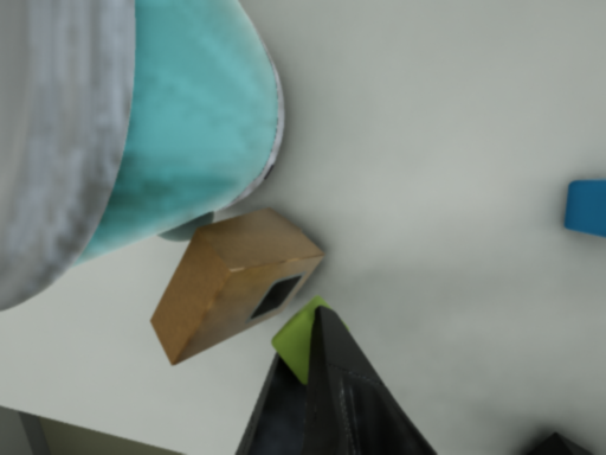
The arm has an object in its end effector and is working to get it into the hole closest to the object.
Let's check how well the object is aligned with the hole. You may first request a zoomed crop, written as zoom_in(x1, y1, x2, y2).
zoom_in(200, 220, 340, 360)
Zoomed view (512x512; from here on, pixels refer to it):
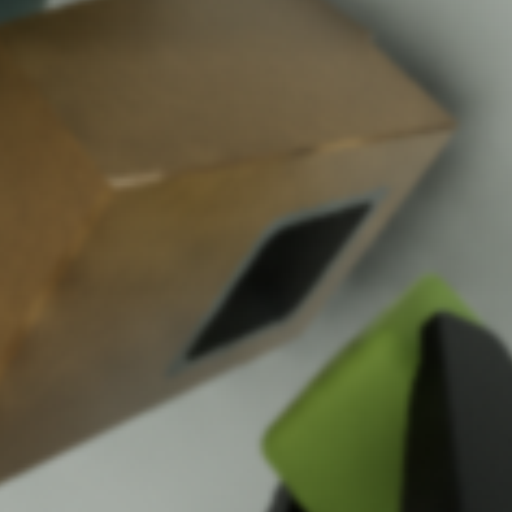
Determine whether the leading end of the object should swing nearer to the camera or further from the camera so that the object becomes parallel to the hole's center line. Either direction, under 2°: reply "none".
Further
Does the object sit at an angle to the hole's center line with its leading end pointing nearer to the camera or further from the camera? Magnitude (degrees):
Nearer, 14°
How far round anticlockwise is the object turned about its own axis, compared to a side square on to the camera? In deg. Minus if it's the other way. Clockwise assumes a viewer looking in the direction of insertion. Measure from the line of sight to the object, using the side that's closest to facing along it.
31
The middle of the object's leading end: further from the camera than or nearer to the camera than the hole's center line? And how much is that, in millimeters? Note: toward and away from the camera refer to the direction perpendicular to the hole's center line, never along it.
Hard to tell from this view: probably between 8 mm nearer and 2 mm further. A closer look or another angle would help.
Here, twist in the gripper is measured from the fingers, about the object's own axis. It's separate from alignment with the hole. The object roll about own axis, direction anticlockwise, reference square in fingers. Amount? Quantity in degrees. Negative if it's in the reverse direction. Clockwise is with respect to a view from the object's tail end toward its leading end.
-14
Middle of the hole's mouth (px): [284, 277]
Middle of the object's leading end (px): [348, 348]
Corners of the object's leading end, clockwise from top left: [323, 364], [433, 263], [379, 327], [248, 447]
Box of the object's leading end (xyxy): [248, 263, 433, 447]
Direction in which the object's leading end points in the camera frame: [-0.67, -0.71, 0.20]
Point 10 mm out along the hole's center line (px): [325, 326]
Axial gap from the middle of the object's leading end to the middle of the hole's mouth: 15 mm
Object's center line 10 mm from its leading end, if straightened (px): [395, 404]
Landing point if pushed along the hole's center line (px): [281, 268]
